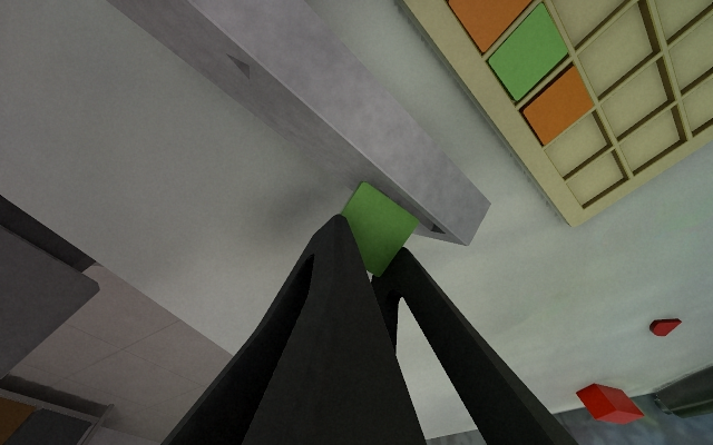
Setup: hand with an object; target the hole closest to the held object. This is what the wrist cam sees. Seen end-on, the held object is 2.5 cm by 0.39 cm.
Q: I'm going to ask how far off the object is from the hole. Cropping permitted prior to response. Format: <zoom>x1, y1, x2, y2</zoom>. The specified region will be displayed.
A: <zoom>270, 90, 470, 290</zoom>
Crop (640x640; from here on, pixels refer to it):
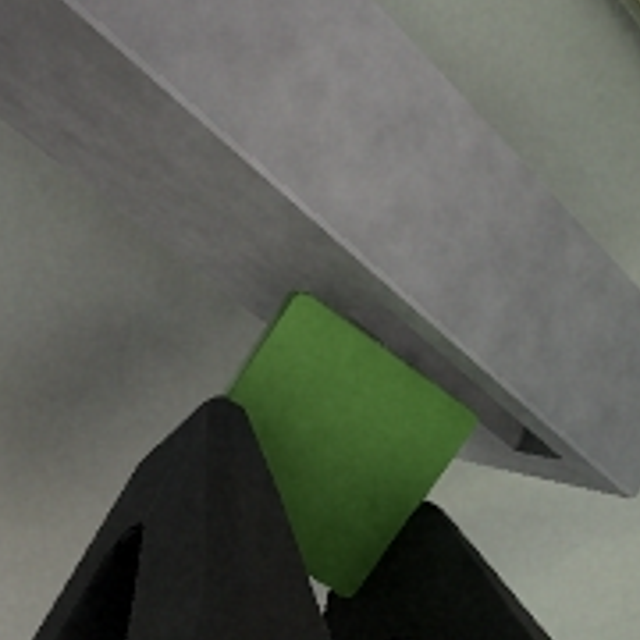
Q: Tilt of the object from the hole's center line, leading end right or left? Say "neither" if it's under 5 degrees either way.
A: neither
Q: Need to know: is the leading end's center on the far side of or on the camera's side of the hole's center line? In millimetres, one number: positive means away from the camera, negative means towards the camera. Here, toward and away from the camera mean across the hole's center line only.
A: -4.8
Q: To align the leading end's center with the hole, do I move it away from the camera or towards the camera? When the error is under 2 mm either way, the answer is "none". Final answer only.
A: away
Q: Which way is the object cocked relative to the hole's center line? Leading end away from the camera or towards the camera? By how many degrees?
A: 13 degrees towards
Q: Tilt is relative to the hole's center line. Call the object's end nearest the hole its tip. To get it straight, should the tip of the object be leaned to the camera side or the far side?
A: Lean it 13° to the far side.
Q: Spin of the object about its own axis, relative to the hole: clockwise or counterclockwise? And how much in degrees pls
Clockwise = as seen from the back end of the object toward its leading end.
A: 7 degrees counterclockwise
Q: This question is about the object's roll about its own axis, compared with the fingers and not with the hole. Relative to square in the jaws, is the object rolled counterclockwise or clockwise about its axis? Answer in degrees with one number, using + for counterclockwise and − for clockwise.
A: 9
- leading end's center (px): x=390, y=352
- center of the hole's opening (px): x=458, y=387
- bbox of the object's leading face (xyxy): [291, 284, 483, 417]
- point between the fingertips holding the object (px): x=294, y=484
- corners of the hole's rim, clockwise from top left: x=345, y=310, x=387, y=307, x=566, y=461, x=514, y=451
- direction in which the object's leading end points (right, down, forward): [0.56, -0.82, -0.08]
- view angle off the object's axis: 85 degrees
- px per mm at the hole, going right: 9.1
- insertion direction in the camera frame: [0.52, -0.84, 0.14]
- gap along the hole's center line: 1.9 mm
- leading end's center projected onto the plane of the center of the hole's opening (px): x=398, y=338
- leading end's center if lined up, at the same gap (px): x=450, y=401
